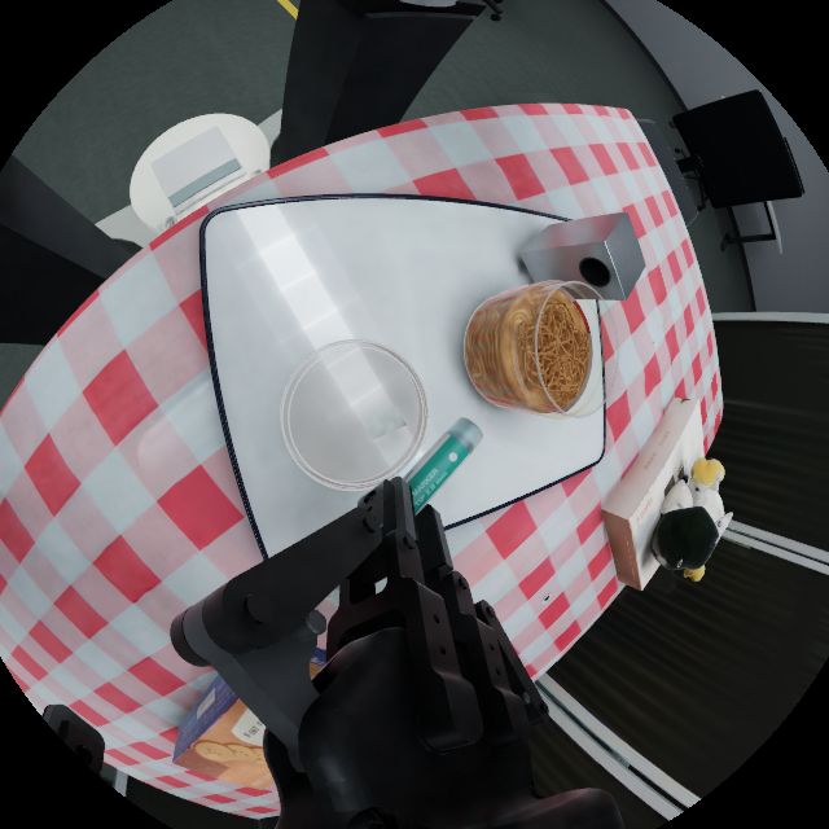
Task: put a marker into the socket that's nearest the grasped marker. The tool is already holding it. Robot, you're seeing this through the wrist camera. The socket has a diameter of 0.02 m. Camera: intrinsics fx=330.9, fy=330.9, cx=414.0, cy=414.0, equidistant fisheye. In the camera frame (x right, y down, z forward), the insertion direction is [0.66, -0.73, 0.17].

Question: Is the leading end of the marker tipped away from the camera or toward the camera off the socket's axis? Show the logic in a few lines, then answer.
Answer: If it were straight, the marker would be seen about 75° from end-on
It's seen about 72° from end-on
Its back end leans 75 - 72 = 3° toward the camera, so its leading end points away from the camera
Answer: Away
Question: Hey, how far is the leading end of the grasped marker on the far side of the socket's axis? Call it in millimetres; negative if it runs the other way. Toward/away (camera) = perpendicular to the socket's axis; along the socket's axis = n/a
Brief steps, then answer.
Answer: Leading end at (472, 426), socket at (594, 272)
Gap along the axis ≈ 126.7 mm
Pushed straight in, it lands at (589, 278)
Its miss has a component of 8.1 px away from the camera
Scale that way ≈ 1.1 px/mm
Offset = 8.1 / 1.1 = 7.4 mm
Answer: 7.4
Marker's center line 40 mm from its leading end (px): (416, 489)
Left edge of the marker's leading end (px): (460, 416)
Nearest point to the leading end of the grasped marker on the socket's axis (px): (475, 423)
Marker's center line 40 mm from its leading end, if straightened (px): (417, 490)
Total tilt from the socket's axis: 3°
